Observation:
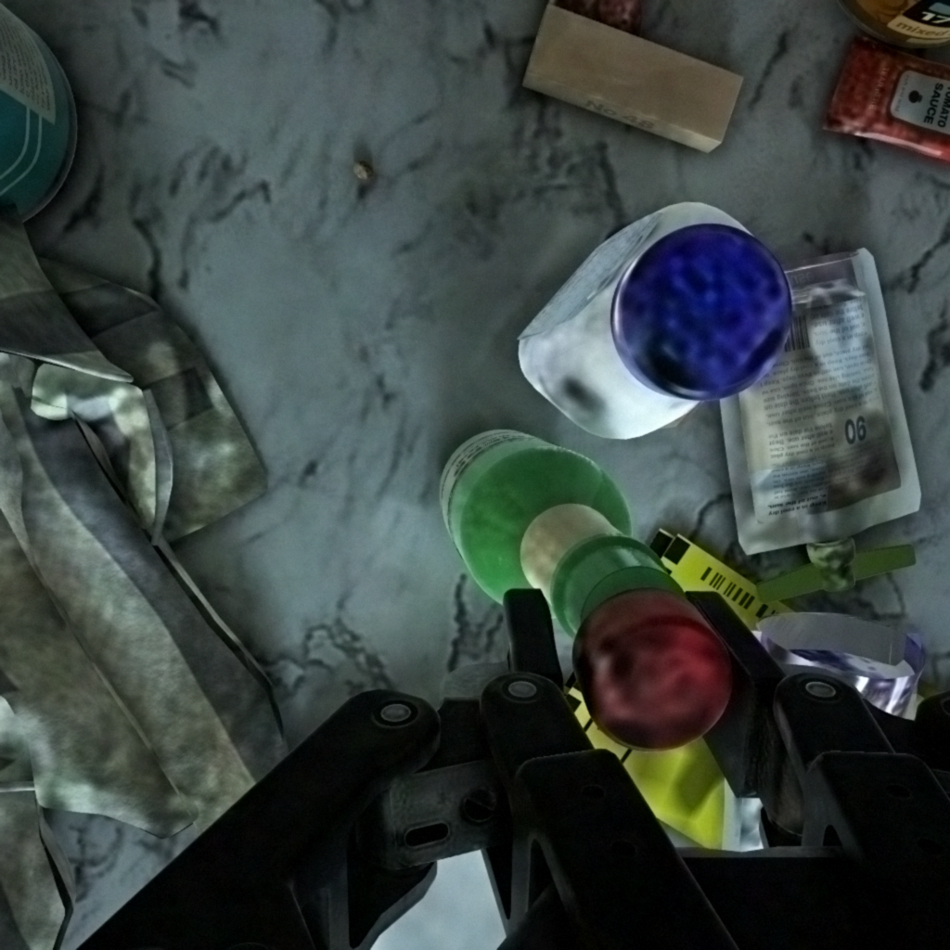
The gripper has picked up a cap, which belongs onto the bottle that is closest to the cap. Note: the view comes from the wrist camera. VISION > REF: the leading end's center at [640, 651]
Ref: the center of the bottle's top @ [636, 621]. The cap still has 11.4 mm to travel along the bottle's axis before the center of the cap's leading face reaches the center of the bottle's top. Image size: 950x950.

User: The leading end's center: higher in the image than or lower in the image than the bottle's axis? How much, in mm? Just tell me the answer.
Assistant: lower, 1.8 mm
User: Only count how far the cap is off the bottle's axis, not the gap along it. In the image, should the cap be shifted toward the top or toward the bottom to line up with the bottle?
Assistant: Toward the top
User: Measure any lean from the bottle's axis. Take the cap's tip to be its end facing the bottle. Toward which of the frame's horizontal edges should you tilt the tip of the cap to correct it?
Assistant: Toward the bottom edge
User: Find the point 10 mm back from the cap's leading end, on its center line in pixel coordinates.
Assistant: [657, 680]
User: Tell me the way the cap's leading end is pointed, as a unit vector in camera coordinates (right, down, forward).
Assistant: [-0.08, -0.26, 0.96]
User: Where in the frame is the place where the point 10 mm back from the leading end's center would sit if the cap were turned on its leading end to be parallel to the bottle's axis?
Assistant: [656, 672]
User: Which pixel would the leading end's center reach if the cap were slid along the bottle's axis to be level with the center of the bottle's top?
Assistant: [624, 631]
